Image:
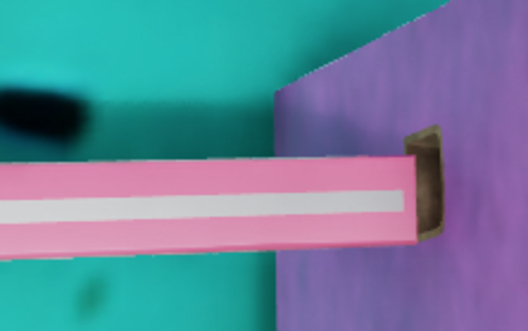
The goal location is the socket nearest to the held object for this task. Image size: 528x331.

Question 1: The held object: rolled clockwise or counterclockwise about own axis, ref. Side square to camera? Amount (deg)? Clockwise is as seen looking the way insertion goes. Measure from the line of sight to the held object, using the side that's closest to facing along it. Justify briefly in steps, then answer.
Across its leading end, its midline runs from (407,155) to (410,244)
Square to the camera, that would run from (407,155) to (410,244)
So it's rolled about 0°
Final answer: 0°

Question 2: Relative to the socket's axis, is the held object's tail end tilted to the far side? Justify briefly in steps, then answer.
If it were straight, the held object would be seen about 58° from end-on
It's seen about 68° from end-on
Its tail end leans 68 - 58 = 10° to the far side, so its leading end points to the near side
Final answer: Yes

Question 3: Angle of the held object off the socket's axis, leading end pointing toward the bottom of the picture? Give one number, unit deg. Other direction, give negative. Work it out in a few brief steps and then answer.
Leading end at (409,200)
30 mm back along its center line: (158,207)
If it were straight, that would be at (176,174)
The difference has a component of 36.2 px toward the bottom of the picture
At about 9.13 px/mm, that's 36.2 / 9.13 = 4.0 mm
Its tail end leans asin(4.0 / 30) = 8° that way, so its leading end points toward the top of the picture
Final answer: -8

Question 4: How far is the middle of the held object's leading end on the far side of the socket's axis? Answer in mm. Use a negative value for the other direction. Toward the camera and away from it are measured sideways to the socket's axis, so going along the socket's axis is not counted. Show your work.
Leading end at (409,200), socket at (424,184)
Gap along the axis ≈ 4.9 mm
Pushed straight in, it lands at (444,204)
Its miss has a component of 21.8 px to the near side
Scale that way ≈ 4.55 px/mm
Offset = 21.8 / 4.55 = 4.8 mm
Final answer: -4.8

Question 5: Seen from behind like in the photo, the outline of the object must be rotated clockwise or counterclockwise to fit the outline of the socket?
counterclockwise

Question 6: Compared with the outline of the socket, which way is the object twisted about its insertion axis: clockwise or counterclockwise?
It's twisted clockwise.
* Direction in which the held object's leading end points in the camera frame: [0.93, -0.03, 0.36]
